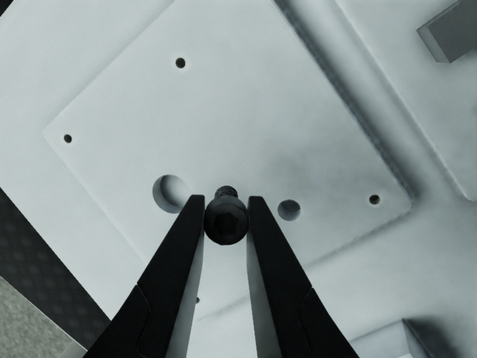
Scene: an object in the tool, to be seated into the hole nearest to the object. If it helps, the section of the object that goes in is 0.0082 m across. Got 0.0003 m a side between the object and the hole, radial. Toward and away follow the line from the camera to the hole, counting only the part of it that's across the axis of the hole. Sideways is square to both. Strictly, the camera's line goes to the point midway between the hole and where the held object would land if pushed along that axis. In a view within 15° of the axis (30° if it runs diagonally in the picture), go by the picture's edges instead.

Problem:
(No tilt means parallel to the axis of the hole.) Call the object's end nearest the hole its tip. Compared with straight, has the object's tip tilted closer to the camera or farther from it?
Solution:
Farther from the camera.

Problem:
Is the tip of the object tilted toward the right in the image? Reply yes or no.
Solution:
no

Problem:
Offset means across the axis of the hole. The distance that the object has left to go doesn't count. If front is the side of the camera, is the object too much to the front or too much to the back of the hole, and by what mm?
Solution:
Too much to the front, 0.9 mm.

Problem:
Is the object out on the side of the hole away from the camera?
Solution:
No

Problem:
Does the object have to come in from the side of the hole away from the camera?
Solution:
No

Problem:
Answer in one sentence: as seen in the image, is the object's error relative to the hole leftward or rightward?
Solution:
Its error is leftward.

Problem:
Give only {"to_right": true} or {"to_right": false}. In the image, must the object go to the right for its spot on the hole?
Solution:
{"to_right": true}

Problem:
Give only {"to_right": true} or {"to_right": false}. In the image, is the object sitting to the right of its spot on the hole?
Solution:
{"to_right": false}
